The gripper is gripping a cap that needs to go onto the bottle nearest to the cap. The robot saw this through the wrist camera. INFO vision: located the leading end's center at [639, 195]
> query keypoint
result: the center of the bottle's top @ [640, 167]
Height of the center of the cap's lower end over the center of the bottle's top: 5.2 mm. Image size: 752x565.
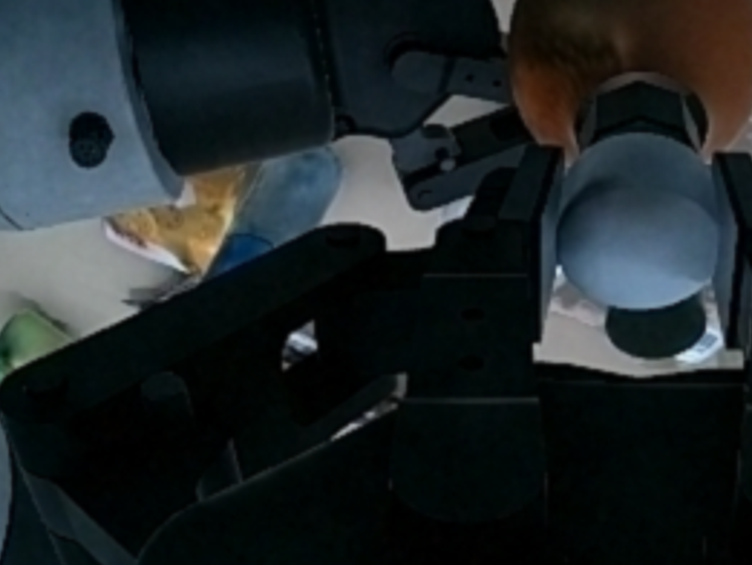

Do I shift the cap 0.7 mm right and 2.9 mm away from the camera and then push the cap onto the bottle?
Not yet. That move goes the wrong way. Tilt the cap's rear end 2 deg right, pivoting on its leading end. Move the cap 0.7 mm right and 2.9 mm towards the camera. Then slide it straight on.
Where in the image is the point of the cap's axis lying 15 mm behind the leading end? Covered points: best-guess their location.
[638, 245]
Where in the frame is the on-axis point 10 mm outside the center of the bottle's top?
[642, 197]
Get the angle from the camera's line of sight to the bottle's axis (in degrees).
35 deg
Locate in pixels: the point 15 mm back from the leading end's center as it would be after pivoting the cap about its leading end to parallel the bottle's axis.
[641, 245]
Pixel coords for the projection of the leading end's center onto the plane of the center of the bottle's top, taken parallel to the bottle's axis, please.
[638, 179]
